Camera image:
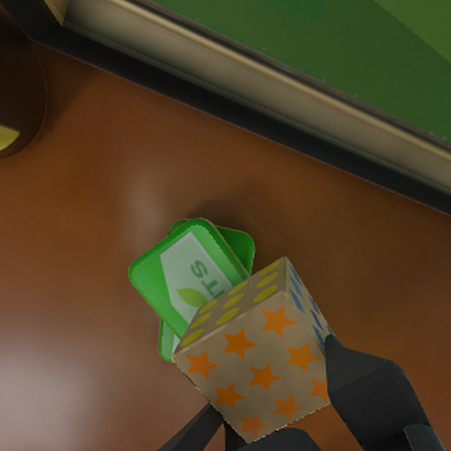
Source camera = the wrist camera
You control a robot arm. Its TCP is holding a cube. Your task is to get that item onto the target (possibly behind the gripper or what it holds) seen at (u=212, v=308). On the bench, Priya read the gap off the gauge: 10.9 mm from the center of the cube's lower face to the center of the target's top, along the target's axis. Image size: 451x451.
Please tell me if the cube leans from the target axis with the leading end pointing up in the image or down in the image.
Up

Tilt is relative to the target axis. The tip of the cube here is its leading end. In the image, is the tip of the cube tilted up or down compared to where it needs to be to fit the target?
up

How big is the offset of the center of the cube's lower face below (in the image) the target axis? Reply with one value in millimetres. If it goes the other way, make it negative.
7.0

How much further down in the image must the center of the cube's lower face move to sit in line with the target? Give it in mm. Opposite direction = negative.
-7.0

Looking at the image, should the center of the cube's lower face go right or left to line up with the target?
Left

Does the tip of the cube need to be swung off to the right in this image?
No.

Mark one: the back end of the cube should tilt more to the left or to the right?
right

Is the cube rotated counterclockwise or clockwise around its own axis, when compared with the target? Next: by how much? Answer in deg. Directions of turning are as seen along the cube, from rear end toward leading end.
Clockwise, 2°
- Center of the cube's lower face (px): (269, 324)
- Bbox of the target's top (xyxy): [120, 212, 292, 389]
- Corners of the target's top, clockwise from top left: (120, 271), (200, 212), (292, 341), (221, 389)
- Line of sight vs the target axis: 14°
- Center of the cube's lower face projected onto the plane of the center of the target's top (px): (268, 319)
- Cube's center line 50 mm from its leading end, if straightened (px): (276, 356)
